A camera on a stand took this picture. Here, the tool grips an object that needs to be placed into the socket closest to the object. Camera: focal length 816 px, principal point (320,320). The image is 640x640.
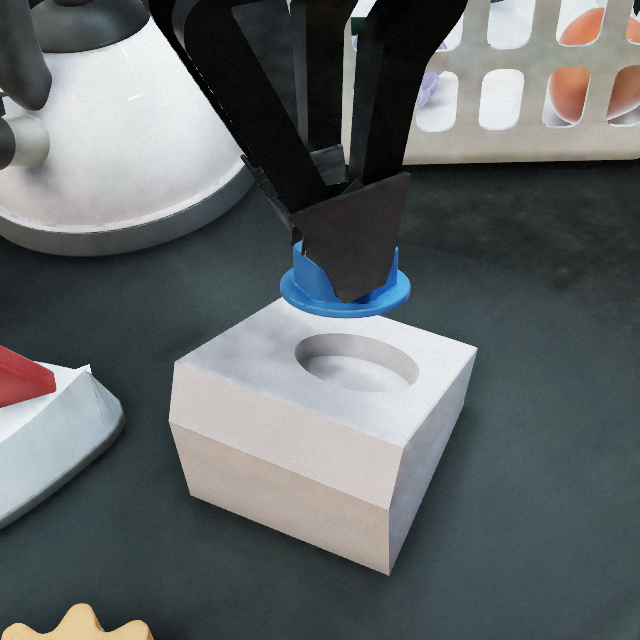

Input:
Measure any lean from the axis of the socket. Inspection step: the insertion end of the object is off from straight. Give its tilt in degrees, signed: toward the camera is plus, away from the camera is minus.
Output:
-5.0°
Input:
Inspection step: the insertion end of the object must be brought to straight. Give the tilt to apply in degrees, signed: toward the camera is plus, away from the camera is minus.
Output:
5.0°
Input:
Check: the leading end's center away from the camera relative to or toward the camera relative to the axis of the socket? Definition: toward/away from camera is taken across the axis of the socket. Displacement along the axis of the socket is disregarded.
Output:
Toward
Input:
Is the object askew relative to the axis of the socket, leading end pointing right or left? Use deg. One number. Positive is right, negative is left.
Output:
8.7
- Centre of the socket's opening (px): (357,360)
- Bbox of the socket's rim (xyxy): [294, 333, 419, 392]
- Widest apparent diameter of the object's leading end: 130 px
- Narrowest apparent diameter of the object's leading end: 55 px
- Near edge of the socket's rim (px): (352,389)
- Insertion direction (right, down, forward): [-0.16, 0.91, 0.39]
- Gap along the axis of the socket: 21.5 mm
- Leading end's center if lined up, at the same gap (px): (371,289)
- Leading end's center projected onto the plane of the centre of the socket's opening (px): (331,362)
